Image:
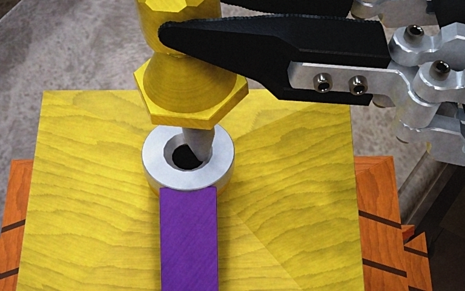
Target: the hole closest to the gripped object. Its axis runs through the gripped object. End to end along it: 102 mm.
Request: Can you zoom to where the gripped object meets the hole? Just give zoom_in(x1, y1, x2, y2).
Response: zoom_in(160, 70, 290, 200)
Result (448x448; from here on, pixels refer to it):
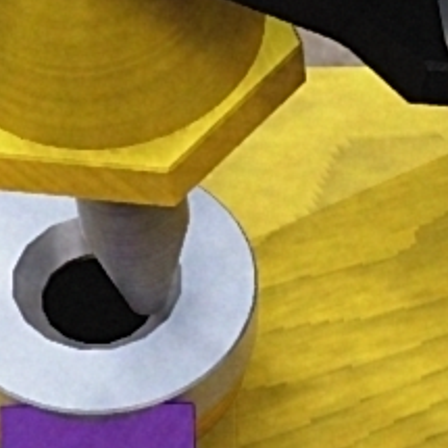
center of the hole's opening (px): (97, 281)
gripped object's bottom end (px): (148, 300)
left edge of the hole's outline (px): (18, 286)
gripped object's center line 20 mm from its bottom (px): (125, 162)
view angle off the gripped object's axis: 38°
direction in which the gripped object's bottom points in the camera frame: [0.08, 0.62, 0.78]
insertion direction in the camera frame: [0.01, 0.61, 0.79]
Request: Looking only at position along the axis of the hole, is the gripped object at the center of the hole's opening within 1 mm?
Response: yes
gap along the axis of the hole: 0.7 mm
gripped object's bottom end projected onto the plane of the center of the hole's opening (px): (148, 304)
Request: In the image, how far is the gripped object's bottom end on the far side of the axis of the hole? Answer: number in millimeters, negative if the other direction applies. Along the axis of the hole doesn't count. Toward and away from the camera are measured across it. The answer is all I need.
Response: -3.0
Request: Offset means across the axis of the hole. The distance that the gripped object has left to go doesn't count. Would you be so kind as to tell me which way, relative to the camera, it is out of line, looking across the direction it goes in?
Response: Toward the camera
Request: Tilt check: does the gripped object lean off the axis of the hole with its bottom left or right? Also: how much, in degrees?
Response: 4° right
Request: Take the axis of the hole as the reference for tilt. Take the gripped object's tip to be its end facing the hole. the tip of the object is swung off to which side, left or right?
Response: right
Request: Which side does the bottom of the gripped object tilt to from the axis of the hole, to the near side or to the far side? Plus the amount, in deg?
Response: 1° to the near side
